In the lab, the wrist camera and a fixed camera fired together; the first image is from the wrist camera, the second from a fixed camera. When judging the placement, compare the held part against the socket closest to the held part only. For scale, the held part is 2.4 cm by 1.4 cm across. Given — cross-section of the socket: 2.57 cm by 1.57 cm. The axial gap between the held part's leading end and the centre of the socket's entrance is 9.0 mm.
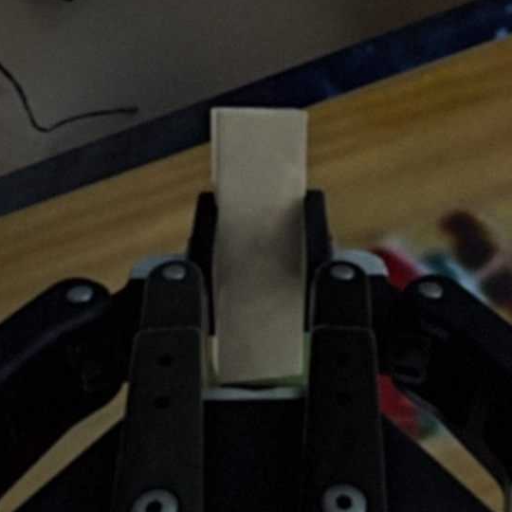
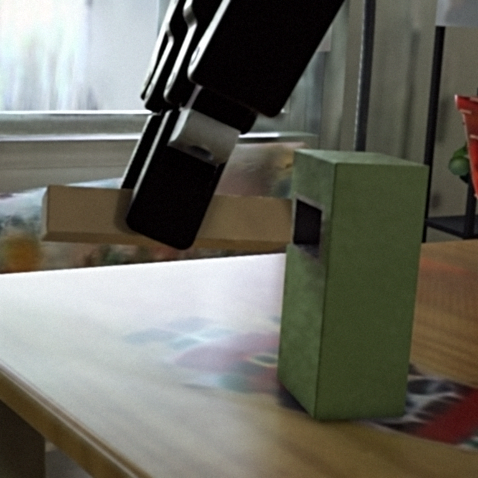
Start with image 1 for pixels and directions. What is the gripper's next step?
Twist the held part 18° clockwise, as seen from its back end. Then push it straight in.

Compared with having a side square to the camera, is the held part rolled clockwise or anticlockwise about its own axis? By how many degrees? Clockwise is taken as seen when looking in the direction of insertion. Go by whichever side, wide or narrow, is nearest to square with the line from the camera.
10° anticlockwise

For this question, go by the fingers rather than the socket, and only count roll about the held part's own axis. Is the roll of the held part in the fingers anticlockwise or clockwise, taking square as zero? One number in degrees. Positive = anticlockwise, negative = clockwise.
11
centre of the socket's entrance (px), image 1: (257, 397)
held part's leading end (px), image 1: (256, 368)
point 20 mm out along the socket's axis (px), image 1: (258, 332)
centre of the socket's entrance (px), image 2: (306, 227)
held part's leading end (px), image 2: (280, 225)
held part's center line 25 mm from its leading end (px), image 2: (205, 222)
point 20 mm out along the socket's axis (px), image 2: (247, 226)
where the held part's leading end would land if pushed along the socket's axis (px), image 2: (307, 226)
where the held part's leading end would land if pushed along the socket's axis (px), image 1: (256, 397)
